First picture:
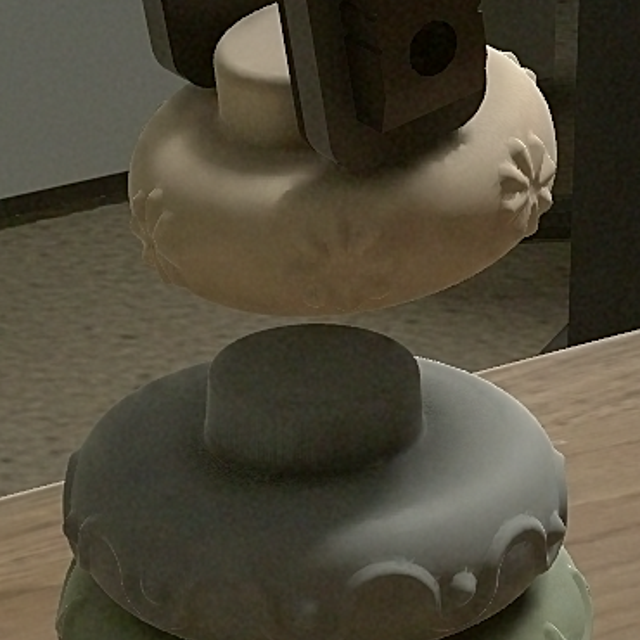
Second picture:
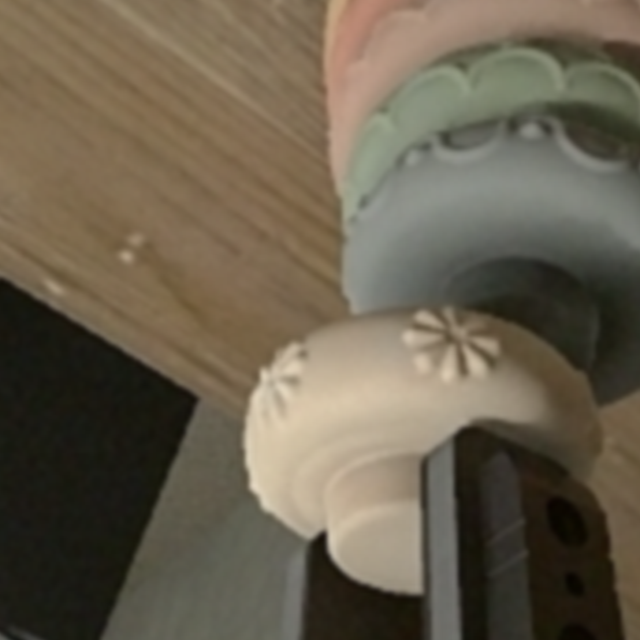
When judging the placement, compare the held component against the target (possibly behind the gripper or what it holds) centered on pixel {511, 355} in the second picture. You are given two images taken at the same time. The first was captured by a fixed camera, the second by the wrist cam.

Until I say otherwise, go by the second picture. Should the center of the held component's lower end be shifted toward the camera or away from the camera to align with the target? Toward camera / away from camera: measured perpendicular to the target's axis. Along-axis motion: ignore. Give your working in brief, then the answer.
The second picture: leading end at x=419, y=400, target at x=511, y=355
The first picture: leading end at x=352, y=229, target at x=314, y=360
Let g be the gap along the axis, d the offset away from the second picture's camera, and s the offset to the right in the second picture
s ≈ -13.1 mm
In the second picture it looks 8.6 mm out along the axis: 0.7 g + 0.71 d + 0.04 s = 8.6
In the first picture it looks 4.7 mm across the axis (right is positive): -0.91 d - 0.42 s = 4.7
Solving: g = 12.1 mm, d = 0.9 mm
Answer: toward
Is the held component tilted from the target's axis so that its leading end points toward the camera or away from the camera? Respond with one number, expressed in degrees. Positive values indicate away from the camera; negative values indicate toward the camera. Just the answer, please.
-6
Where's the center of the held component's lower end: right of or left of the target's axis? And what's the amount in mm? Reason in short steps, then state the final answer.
Leading end at x=419, y=400, target at x=511, y=355
Gap along the axis ≈ 12.1 mm
Pushed straight on, it lands at x=430, y=345
Its miss has a component of 81.8 px left
Scale that way ≈ 6.23 px/mm
Offset = 81.8 / 6.23 = 13.1 mm
Answer: left, 13.1 mm
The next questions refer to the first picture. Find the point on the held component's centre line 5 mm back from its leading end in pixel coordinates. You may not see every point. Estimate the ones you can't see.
x=346, y=193
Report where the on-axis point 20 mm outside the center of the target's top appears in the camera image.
x=314, y=205
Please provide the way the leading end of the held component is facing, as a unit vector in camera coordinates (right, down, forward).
[0.16, 0.84, 0.52]
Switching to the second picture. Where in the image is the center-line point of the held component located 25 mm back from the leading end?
x=419, y=545
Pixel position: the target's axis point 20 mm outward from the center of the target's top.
x=499, y=450
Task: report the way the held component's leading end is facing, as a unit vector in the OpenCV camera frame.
[0.04, -0.78, 0.62]
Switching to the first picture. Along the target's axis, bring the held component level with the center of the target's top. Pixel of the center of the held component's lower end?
x=352, y=320
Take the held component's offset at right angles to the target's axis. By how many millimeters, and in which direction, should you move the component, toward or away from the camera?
12.3 mm toward the camera
